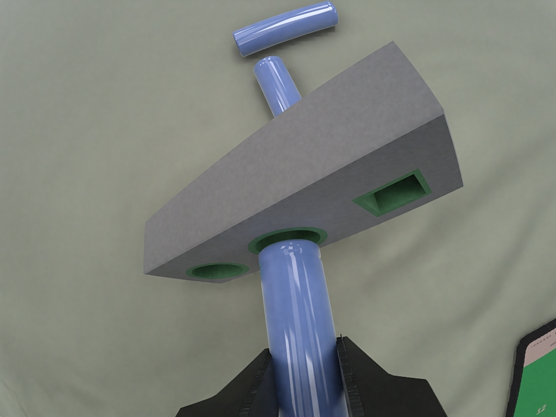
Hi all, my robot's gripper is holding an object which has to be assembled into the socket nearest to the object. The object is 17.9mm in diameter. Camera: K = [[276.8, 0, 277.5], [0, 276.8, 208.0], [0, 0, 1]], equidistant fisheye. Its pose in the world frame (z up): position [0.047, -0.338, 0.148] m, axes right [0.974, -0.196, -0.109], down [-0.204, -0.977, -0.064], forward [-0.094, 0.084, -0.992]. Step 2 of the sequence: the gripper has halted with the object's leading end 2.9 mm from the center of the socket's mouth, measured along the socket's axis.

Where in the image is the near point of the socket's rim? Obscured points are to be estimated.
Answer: [286, 231]
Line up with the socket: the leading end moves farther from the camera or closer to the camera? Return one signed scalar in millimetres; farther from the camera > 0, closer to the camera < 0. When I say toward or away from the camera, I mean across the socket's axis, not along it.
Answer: 2.4
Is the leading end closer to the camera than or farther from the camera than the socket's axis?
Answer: Closer
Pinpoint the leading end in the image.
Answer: [288, 250]
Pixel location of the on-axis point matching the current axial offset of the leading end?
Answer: [289, 252]
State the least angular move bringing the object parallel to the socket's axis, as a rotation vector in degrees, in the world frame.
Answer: [3, 0, 0]
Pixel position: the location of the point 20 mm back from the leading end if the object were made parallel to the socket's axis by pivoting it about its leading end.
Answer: [299, 317]
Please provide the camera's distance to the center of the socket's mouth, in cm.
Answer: 8.4 cm
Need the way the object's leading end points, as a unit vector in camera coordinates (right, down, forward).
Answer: [-0.13, -0.86, 0.49]
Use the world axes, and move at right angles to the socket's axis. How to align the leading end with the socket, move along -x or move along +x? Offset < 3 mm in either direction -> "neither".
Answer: neither
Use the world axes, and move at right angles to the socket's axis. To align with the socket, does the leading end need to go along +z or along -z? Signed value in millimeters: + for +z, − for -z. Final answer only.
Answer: -2.3
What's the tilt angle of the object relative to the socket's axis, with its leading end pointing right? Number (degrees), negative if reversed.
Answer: 0
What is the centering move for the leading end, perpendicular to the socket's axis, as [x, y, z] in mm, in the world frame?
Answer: [0.0, -0.9, -2.3]
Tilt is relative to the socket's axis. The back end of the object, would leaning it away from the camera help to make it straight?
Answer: Yes
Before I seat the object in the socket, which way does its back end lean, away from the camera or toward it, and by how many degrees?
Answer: Toward the camera, by 3 degrees.
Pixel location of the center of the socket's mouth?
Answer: [287, 243]
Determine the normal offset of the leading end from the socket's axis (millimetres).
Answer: 2.4
